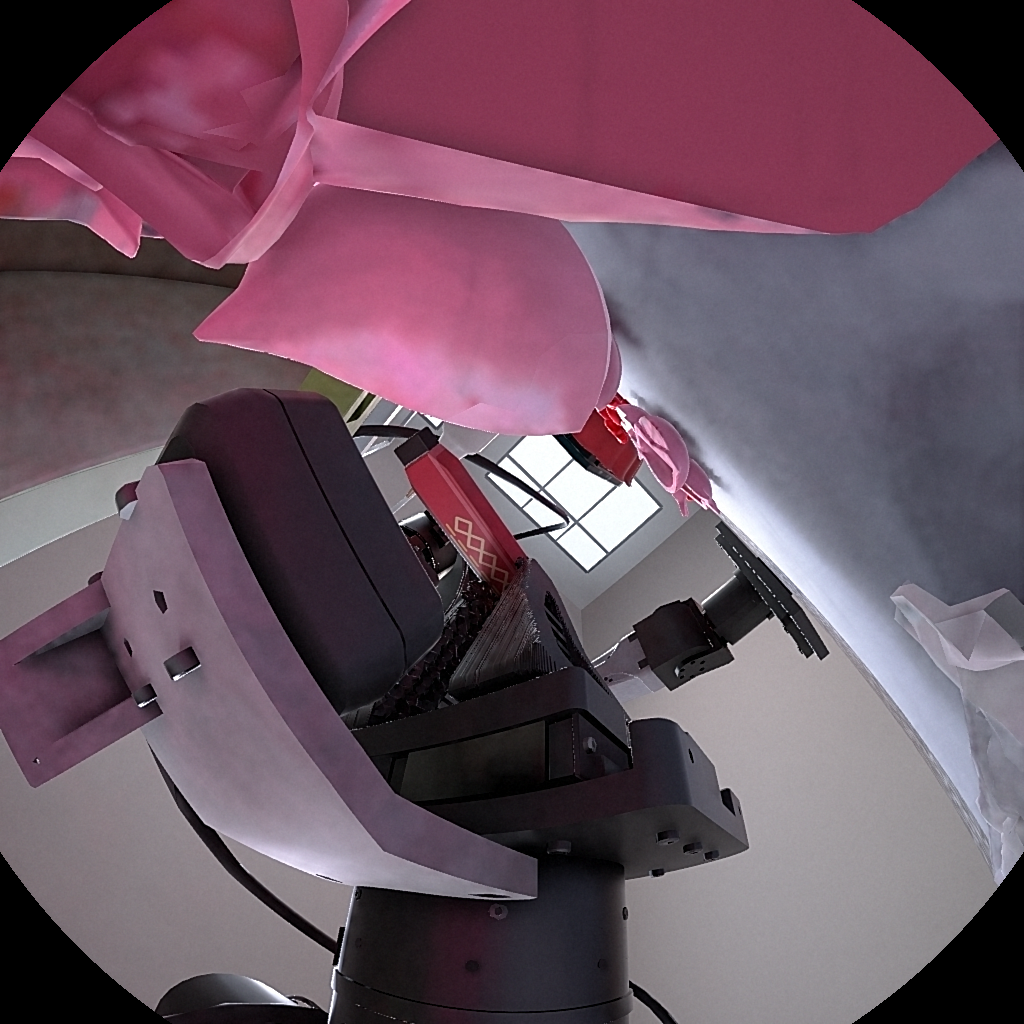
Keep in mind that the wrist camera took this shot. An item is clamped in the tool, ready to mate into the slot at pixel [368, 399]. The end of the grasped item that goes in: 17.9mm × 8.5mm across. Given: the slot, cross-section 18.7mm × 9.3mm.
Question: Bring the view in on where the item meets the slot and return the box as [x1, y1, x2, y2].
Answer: [250, 260, 560, 570]
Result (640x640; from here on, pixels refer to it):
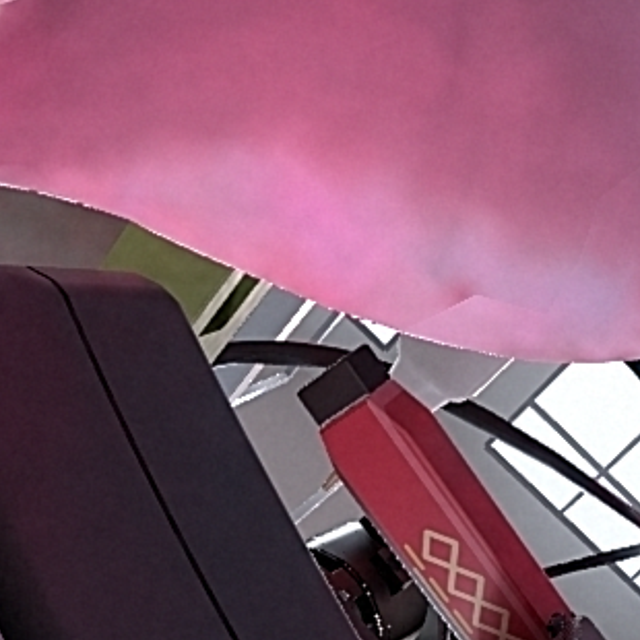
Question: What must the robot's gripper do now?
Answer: Swing the item's back end 12 degrees toward the top of the picture and 7 degrees nearer to the camera, pivoting on its leading end. Twist it 20 degrees clockwise, as seen from its back end. Shift the item 12.3 mm nearer to the camera. Then slide it straight in.
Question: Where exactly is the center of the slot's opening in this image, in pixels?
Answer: (245, 287)
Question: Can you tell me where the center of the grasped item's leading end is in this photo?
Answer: (329, 366)
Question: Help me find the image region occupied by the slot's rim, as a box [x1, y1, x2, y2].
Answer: [195, 237, 295, 338]
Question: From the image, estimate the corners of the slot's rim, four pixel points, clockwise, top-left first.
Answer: (271, 239), (295, 237), (223, 329), (195, 338)
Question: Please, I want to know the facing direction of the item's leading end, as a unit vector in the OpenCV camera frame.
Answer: [-0.55, -0.79, -0.27]
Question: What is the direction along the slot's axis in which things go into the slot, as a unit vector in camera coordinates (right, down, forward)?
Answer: [-0.72, -0.67, -0.17]
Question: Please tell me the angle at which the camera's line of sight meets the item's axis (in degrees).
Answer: 89
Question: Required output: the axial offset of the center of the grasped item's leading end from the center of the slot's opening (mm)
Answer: 16.0
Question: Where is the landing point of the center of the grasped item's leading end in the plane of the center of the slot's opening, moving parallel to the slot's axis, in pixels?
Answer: (258, 300)
